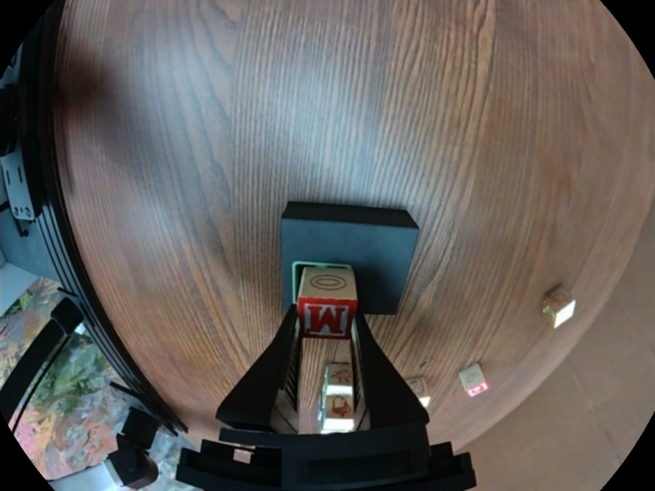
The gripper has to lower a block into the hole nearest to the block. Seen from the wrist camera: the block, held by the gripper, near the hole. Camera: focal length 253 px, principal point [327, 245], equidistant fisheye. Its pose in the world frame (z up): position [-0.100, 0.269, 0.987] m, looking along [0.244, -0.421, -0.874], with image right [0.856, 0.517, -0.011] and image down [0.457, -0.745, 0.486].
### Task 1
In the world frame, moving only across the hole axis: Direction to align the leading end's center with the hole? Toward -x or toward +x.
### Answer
-x

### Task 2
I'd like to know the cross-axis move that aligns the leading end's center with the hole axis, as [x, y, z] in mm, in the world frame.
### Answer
[-3.9, -2.3, 0.0]

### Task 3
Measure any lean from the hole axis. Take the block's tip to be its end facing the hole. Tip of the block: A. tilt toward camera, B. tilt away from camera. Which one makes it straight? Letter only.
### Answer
A

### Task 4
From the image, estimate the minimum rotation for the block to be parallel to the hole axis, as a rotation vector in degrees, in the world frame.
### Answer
[2, 2, 0]

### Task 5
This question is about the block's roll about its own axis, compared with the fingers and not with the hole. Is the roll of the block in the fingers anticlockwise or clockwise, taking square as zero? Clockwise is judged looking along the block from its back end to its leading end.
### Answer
clockwise

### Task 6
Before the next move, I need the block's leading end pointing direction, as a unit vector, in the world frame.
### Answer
[0.04, -0.03, -1.00]

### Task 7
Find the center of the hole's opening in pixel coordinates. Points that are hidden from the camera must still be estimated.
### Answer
[320, 286]

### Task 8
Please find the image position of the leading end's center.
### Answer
[327, 287]

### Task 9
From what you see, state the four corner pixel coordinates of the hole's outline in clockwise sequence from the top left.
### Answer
[295, 263], [349, 266], [343, 306], [295, 303]

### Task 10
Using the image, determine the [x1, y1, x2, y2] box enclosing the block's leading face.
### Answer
[303, 265, 354, 307]

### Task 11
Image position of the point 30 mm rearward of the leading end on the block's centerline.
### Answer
[326, 320]

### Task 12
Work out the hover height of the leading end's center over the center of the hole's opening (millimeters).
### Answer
1.2 mm

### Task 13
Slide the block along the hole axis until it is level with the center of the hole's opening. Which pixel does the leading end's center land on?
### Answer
[327, 286]

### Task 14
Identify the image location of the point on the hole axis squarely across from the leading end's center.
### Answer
[320, 287]
